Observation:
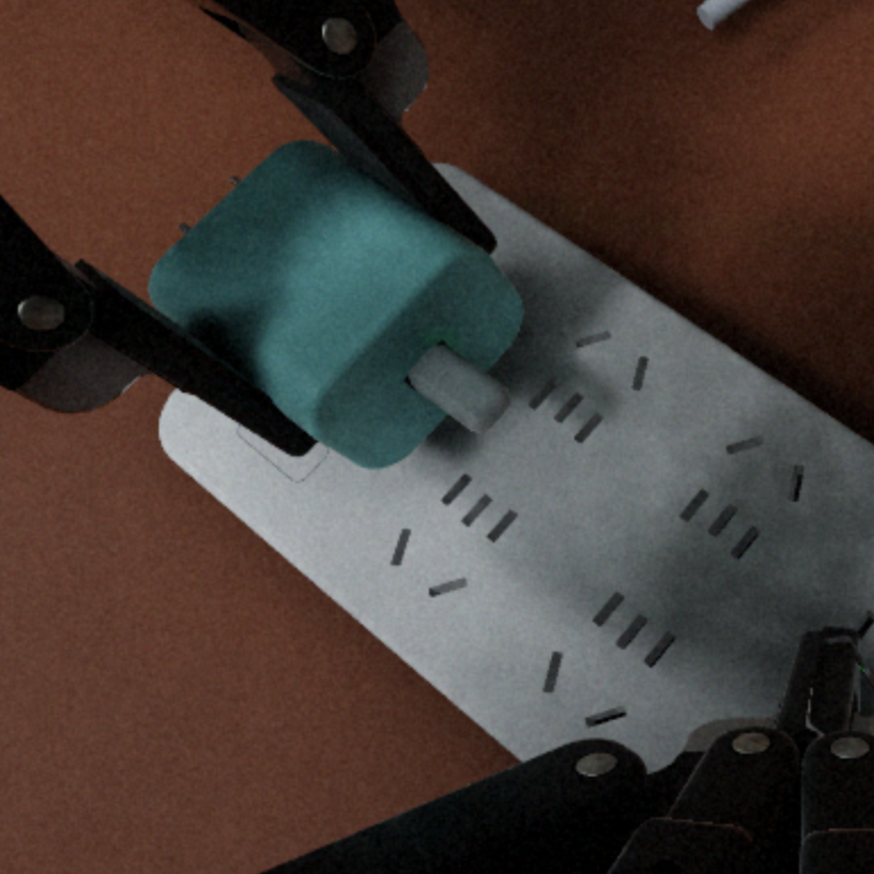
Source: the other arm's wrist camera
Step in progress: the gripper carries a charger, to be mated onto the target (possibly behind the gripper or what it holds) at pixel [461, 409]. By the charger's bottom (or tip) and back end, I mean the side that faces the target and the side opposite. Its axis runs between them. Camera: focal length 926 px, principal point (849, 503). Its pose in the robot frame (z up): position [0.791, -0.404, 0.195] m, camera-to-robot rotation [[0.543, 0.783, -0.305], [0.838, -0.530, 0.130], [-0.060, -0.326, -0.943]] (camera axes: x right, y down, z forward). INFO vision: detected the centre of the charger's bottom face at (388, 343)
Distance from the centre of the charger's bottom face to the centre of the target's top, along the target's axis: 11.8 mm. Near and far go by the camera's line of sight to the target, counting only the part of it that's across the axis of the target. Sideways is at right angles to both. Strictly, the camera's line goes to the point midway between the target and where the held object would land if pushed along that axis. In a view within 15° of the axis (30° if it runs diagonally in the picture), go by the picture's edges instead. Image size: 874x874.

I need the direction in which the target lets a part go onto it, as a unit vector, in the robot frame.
[0.00, 0.00, -1.00]
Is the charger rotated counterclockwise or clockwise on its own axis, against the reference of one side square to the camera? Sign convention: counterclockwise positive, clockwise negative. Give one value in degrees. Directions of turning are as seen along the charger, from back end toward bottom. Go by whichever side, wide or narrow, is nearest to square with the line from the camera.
5
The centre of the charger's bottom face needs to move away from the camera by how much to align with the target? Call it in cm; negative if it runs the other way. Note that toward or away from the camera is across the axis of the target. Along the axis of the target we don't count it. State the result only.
-1.39
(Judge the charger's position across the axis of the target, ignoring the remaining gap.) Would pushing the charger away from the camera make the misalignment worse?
Yes
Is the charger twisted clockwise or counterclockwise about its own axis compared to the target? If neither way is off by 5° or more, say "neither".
neither
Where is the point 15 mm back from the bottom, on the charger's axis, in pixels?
(344, 303)
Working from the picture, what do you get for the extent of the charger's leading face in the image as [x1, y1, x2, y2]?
[252, 228, 526, 469]
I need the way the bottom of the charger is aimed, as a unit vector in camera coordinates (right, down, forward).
[0.06, 0.32, 0.95]
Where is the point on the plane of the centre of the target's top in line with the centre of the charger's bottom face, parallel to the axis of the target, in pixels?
(418, 371)
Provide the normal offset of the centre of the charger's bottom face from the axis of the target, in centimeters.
1.39
